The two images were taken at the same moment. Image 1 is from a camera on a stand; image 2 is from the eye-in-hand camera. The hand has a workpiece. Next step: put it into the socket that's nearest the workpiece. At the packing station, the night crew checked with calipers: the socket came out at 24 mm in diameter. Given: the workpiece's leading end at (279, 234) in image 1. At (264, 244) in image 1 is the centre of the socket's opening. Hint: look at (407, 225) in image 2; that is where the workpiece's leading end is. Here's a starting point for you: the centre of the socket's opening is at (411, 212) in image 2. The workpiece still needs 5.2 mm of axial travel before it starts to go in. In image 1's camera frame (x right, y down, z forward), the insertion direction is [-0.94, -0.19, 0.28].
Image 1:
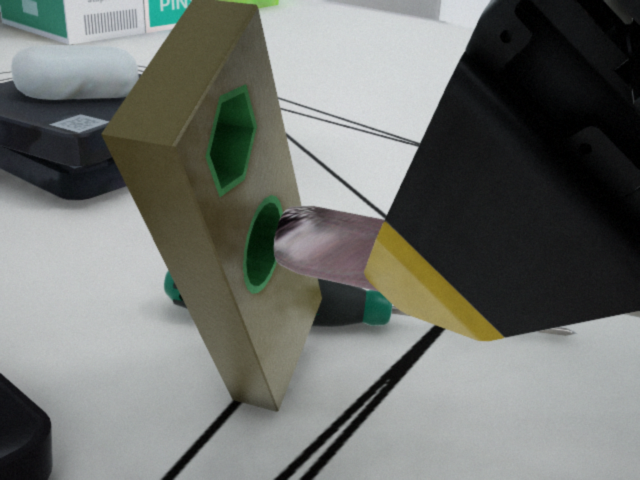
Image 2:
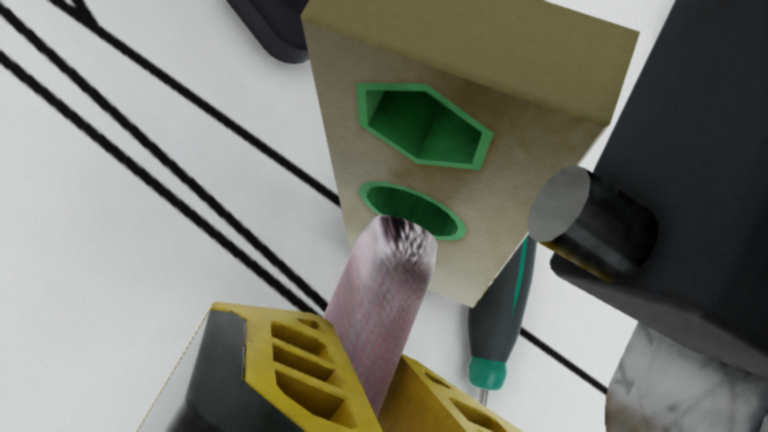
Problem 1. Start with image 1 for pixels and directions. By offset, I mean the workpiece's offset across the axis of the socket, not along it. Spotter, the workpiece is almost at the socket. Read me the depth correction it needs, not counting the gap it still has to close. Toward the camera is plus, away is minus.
-3.7 mm
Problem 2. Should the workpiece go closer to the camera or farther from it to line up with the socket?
Farther
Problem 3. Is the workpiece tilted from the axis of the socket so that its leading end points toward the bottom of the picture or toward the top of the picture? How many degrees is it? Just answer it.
0 degrees
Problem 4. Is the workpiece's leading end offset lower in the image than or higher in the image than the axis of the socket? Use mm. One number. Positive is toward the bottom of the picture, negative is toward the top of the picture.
-3.6
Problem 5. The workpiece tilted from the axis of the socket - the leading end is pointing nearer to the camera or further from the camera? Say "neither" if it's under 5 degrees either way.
neither
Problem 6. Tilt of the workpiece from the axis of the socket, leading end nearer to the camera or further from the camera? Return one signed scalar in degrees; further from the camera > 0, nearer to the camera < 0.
-2
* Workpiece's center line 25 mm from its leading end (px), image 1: (367, 252)
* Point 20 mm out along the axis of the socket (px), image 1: (331, 258)
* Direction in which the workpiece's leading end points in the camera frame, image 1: [-0.95, -0.19, 0.25]
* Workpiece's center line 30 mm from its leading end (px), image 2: (357, 347)
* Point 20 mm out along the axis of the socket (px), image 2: (379, 286)
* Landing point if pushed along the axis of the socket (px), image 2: (415, 206)
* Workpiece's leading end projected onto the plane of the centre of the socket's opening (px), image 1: (262, 231)
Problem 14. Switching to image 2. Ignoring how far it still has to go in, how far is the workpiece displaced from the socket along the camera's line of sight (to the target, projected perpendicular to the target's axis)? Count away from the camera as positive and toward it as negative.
-5.1 mm
